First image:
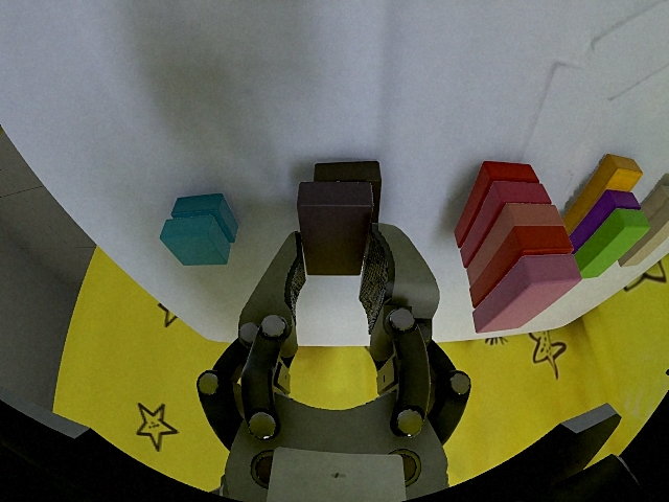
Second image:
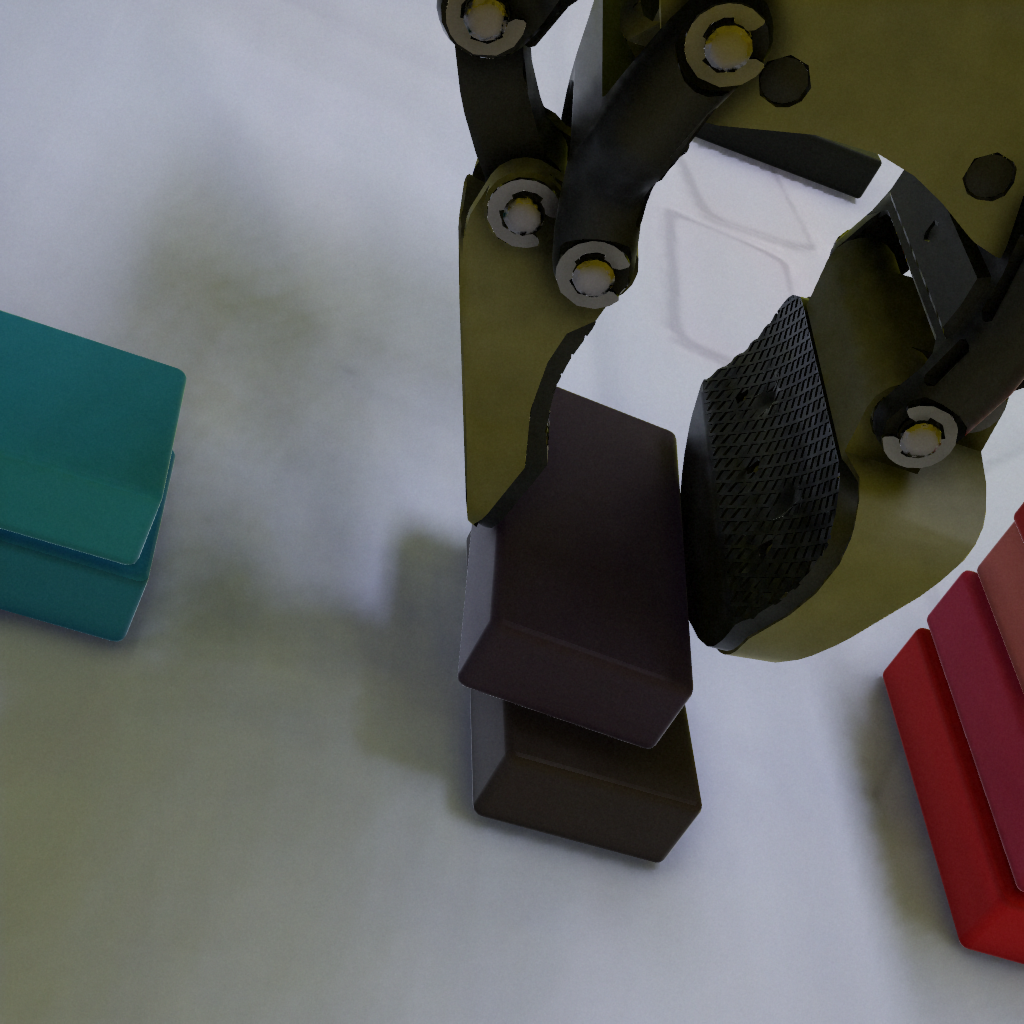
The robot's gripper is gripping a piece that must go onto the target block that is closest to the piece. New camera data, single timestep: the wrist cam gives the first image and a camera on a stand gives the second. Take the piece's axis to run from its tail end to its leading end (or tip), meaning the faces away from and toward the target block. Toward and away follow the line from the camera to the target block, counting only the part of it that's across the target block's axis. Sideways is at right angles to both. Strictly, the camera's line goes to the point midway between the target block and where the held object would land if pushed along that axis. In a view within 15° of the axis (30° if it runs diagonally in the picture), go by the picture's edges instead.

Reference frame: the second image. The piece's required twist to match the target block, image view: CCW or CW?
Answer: CCW

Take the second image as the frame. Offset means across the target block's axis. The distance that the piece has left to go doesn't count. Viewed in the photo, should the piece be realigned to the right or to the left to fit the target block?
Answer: Right

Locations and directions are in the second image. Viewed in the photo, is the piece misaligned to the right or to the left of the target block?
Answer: Left

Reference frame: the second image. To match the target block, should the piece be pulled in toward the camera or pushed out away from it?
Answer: Pulled in

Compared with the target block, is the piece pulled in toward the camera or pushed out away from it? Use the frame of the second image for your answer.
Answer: Pushed out
